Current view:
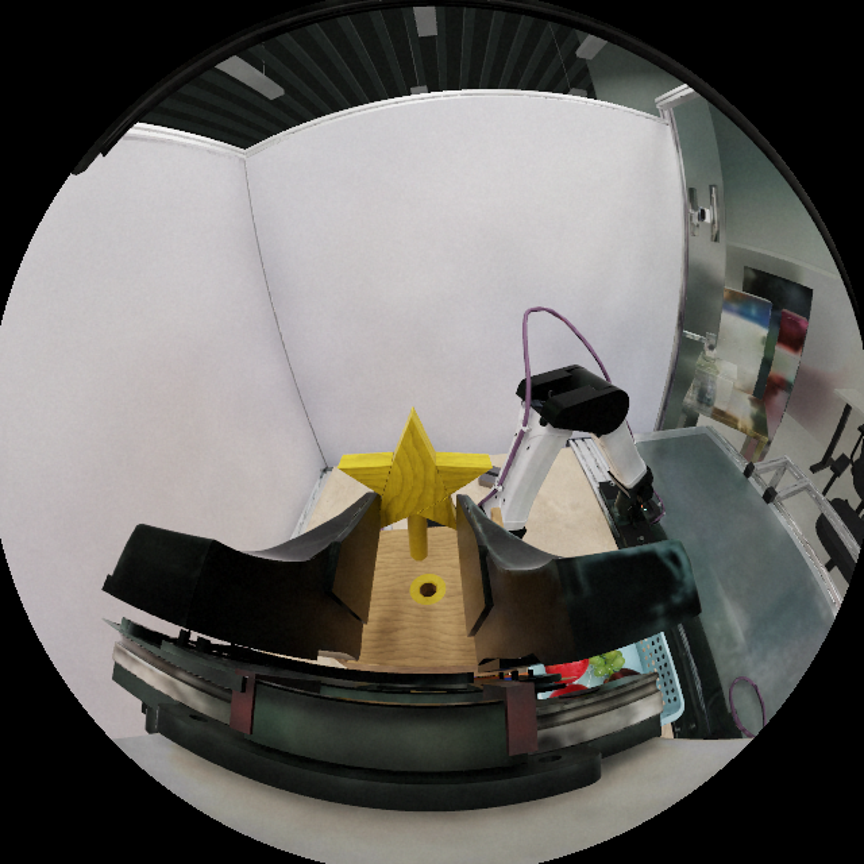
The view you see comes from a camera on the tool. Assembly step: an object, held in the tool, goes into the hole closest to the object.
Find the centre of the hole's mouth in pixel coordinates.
(427, 589)
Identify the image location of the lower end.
(419, 556)
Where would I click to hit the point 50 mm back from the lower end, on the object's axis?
(415, 492)
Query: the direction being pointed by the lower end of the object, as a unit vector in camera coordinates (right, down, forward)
[0.01, 0.87, 0.49]
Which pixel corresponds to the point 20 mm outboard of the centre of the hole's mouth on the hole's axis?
(423, 574)
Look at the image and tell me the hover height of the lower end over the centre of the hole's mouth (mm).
34 mm
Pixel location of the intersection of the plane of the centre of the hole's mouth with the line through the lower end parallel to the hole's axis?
(427, 583)
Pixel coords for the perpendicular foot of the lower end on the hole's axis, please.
(419, 562)
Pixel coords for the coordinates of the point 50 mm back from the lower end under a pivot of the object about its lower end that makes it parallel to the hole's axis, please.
(402, 496)
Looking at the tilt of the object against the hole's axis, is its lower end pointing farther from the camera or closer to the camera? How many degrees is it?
Closer, 1 degree
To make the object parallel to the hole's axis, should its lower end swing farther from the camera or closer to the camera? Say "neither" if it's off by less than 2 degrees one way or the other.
neither
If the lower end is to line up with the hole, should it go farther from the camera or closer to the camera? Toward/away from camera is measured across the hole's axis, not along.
Closer
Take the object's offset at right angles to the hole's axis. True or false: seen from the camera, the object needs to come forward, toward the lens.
True
